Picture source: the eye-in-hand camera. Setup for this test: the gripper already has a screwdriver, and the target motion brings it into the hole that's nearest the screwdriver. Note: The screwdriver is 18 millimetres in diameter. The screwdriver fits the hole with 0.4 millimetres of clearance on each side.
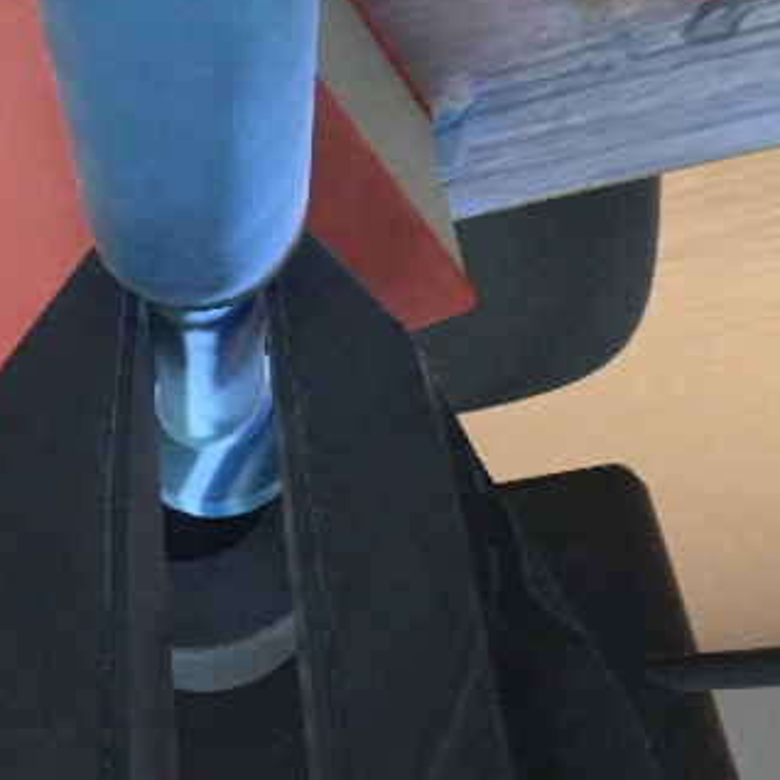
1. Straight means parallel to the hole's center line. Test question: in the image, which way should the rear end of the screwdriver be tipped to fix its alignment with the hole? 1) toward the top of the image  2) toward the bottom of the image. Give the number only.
2
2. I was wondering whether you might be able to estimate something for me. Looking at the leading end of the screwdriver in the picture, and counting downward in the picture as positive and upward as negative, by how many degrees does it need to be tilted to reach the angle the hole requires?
-6°
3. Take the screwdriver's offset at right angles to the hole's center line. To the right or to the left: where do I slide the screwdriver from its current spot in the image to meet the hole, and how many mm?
To the left, 3.3 mm
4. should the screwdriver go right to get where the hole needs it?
no
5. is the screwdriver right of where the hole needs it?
yes
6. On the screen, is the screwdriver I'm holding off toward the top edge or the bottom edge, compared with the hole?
top
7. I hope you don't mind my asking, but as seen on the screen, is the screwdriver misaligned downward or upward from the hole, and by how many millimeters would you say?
Upward, 2.6 mm
